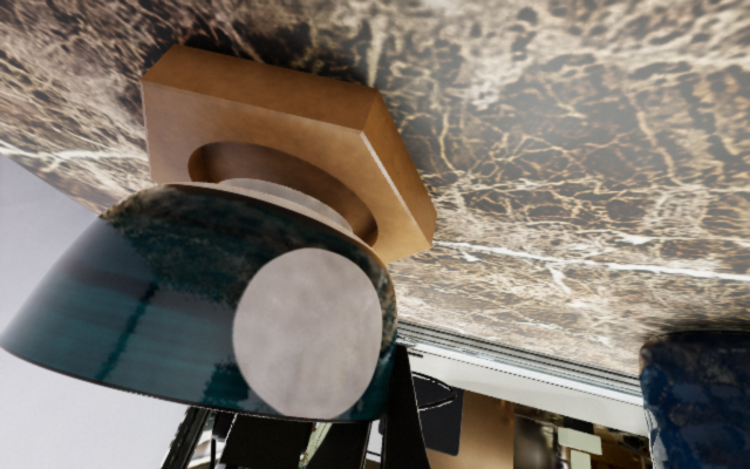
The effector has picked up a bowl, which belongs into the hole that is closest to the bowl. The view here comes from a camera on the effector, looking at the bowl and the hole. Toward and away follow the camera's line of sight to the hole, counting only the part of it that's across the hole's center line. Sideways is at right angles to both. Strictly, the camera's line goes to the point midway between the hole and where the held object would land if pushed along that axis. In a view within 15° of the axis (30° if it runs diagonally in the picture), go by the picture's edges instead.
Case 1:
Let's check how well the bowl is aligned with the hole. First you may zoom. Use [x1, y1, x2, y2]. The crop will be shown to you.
[80, 40, 500, 460]
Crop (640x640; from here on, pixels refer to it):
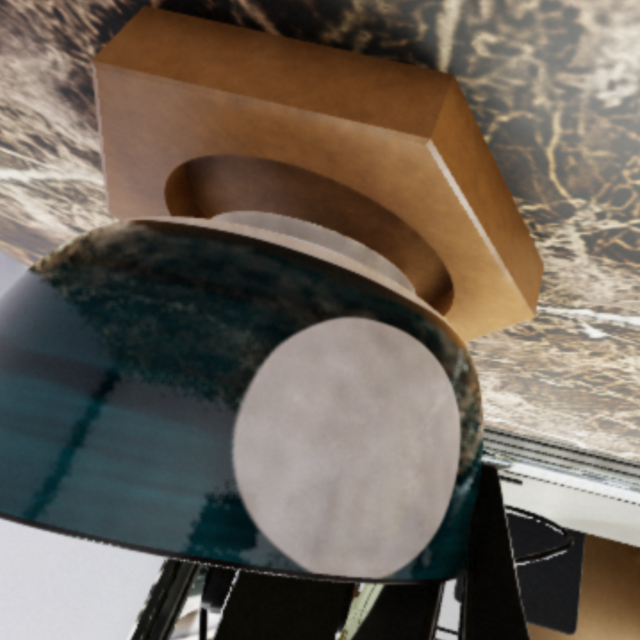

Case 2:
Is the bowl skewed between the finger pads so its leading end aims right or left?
Right

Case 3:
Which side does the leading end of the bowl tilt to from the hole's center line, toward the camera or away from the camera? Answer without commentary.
Toward

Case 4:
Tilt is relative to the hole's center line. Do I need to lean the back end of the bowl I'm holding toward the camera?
Yes.

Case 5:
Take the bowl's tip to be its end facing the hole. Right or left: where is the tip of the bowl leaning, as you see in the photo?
left

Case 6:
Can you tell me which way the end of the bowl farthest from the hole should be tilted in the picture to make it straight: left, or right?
Left

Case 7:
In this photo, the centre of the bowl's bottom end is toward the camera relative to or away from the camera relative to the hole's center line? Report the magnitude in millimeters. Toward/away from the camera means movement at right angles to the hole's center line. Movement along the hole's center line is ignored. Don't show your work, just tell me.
Toward, 4.9 mm

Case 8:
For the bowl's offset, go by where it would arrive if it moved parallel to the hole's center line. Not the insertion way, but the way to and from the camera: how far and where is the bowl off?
4.9 mm too close to the camera
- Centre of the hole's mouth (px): [315, 264]
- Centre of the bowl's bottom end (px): [315, 270]
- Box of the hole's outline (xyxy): [164, 154, 453, 331]
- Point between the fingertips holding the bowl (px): [468, 472]
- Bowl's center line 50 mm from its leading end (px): [247, 452]
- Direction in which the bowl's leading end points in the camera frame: [0.22, -0.90, 0.37]
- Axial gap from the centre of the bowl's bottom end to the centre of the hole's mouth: 3.9 mm
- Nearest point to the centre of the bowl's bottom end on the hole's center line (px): [310, 275]
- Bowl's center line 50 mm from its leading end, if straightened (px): [235, 449]
